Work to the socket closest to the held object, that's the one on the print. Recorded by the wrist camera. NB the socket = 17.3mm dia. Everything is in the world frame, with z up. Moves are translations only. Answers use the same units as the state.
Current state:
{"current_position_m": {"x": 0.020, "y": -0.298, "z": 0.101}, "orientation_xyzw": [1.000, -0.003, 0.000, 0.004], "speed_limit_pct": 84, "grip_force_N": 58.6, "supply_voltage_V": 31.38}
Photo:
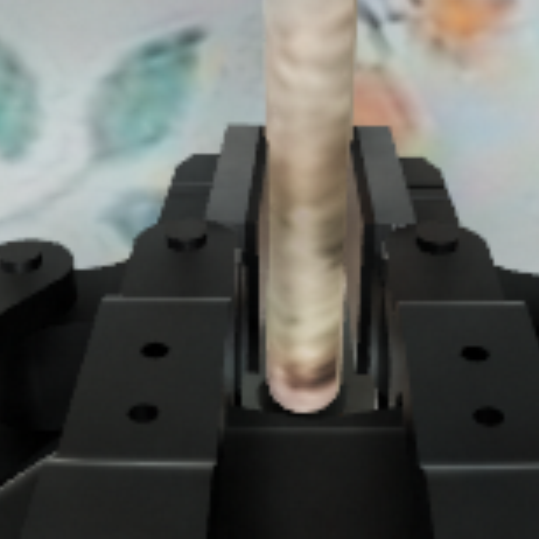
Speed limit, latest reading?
84%
